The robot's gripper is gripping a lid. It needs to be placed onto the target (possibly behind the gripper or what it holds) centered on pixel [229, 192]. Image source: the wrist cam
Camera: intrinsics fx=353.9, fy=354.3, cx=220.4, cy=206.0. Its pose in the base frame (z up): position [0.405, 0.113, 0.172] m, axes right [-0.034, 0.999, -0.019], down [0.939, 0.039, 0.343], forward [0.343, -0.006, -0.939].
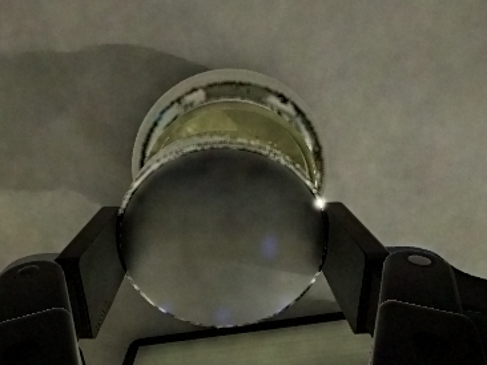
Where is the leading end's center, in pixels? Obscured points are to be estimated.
[222, 226]
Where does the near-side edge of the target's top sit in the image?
[231, 100]
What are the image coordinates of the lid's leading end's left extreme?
[125, 226]
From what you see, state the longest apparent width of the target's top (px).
177 px
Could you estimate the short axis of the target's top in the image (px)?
168 px
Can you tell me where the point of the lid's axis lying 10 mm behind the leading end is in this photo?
[222, 242]
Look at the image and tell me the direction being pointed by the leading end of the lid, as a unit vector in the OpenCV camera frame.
[0.00, -0.42, 0.91]
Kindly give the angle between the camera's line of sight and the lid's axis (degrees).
28°
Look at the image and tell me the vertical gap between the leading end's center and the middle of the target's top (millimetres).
10.7 mm
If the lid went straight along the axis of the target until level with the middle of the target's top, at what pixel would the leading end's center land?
[222, 214]
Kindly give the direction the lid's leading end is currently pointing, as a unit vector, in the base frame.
[-0.08, -0.02, -1.00]
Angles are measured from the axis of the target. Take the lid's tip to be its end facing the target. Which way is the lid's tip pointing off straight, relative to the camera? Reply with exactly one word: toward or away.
toward
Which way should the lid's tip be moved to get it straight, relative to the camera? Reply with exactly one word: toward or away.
away
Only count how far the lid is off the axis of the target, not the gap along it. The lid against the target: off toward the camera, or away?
away
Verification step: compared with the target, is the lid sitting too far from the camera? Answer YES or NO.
YES
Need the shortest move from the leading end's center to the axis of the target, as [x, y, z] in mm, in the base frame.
[-8.2, 2.1, 0.0]
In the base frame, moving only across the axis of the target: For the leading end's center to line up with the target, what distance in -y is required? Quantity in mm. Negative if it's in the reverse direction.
-2.1
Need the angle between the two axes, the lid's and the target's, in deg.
5°
